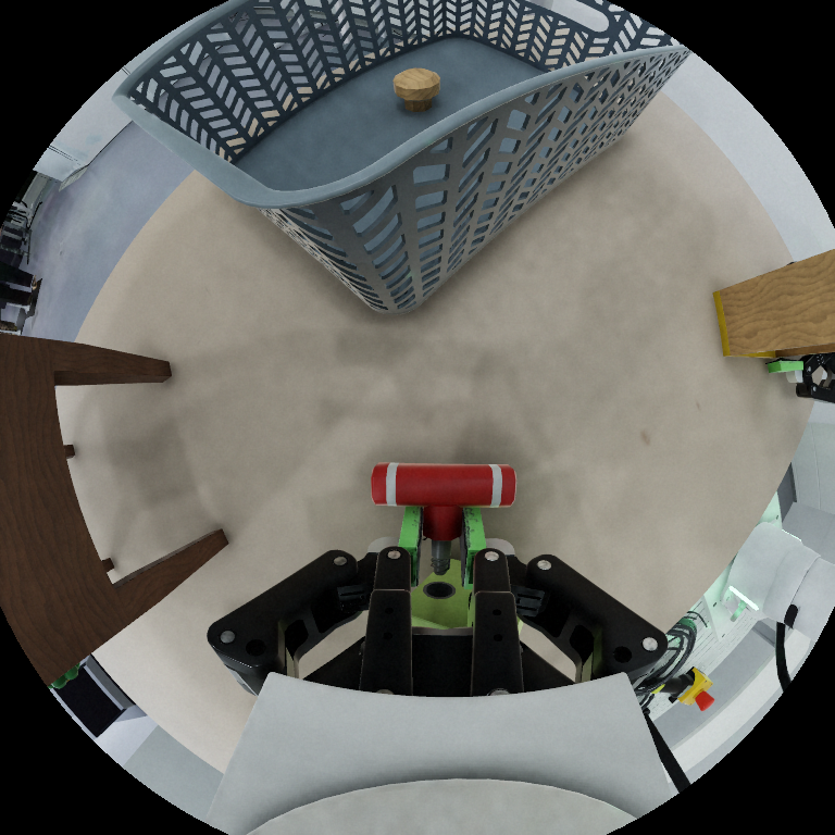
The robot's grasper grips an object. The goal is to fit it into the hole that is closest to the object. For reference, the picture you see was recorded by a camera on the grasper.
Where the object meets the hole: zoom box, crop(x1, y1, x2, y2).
crop(380, 520, 490, 630)
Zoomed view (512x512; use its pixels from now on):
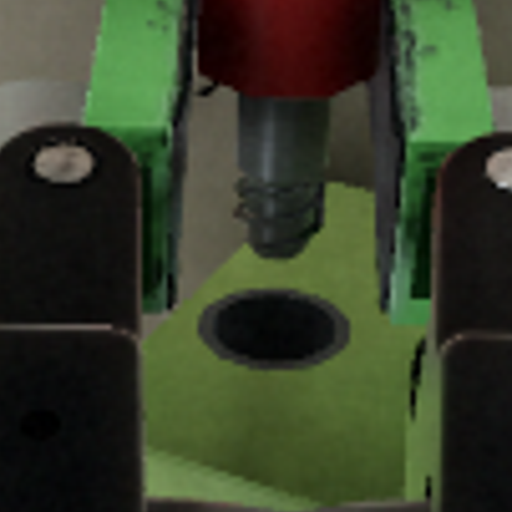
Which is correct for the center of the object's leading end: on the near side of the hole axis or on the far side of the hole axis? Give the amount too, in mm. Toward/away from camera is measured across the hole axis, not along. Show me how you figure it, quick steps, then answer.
Leading end at [277, 250], hole at [274, 327]
Gap along the axis ≈ 9.2 mm
Pushed straight in, it lands at [273, 318]
Its miss has a component of 8.7 px to the far side
Scale that way ≈ 4.9 px/mm
Offset = 8.7 / 4.9 = 1.8 mm
Answer: 1.8 mm to the far side
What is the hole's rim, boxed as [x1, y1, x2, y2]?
[212, 295, 336, 361]
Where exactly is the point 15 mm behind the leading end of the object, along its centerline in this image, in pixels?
[283, 130]
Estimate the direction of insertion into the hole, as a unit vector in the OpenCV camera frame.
[-0.03, 1.00, 0.05]
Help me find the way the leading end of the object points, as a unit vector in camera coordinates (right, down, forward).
[-0.01, 1.00, 0.06]
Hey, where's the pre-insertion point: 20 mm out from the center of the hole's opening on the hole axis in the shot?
[284, 172]
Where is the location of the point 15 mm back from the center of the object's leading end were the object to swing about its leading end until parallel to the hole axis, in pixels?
[284, 130]
